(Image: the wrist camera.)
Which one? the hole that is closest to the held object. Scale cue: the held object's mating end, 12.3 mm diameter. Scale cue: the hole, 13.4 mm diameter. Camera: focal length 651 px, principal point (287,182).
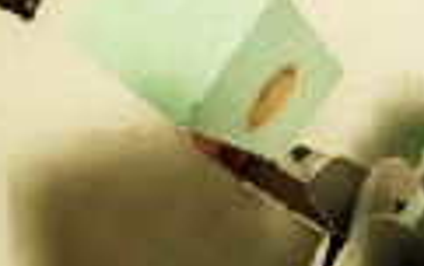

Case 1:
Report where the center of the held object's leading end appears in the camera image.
(295,149)
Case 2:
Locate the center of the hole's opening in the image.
(272,97)
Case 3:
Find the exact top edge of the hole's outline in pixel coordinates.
(293,68)
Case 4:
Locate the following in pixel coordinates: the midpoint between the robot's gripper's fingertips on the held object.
(406,234)
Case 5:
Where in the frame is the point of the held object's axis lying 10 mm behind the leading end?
(334,183)
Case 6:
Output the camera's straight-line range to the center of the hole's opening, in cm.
12.5 cm
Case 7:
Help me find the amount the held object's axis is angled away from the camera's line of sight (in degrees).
65°
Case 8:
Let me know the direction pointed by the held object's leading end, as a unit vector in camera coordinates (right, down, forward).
[-0.68, -0.61, 0.40]
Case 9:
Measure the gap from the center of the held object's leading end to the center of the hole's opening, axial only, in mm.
10.9 mm
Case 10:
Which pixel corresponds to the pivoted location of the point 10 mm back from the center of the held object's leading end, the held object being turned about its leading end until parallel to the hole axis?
(339,181)
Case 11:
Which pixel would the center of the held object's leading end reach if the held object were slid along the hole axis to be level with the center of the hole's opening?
(248,115)
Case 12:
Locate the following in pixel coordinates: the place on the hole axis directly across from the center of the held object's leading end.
(317,129)
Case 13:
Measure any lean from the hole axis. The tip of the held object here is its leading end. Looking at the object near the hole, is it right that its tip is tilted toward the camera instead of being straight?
No
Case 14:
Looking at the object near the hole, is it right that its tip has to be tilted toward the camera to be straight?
Yes
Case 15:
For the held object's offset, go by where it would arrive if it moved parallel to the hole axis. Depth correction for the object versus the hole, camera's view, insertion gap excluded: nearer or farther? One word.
farther
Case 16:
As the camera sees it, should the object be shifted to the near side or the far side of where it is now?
the far side
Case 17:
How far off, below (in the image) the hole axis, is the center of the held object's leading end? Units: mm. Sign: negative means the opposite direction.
5.4
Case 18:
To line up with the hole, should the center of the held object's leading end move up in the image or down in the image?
up
